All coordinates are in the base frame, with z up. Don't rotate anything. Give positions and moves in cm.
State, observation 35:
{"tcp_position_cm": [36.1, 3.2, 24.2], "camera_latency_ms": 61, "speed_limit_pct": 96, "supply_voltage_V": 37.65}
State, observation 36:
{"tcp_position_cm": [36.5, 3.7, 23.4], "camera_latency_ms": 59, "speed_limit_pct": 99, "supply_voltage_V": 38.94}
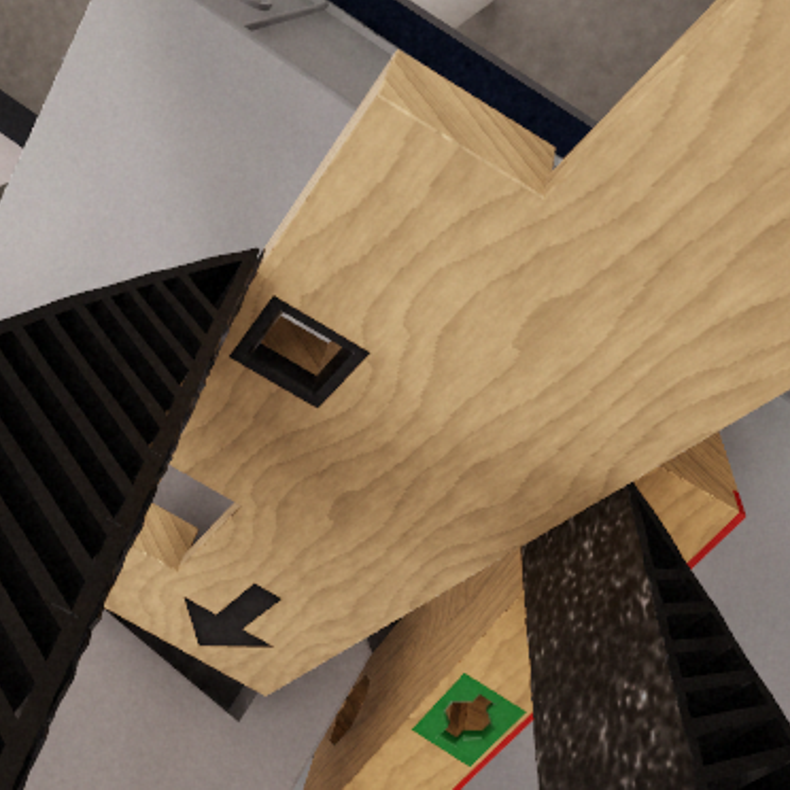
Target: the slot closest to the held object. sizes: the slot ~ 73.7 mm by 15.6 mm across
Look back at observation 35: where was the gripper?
[36.1, 3.2, 24.2]

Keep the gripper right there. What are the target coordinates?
[36.5, 3.7, 23.4]
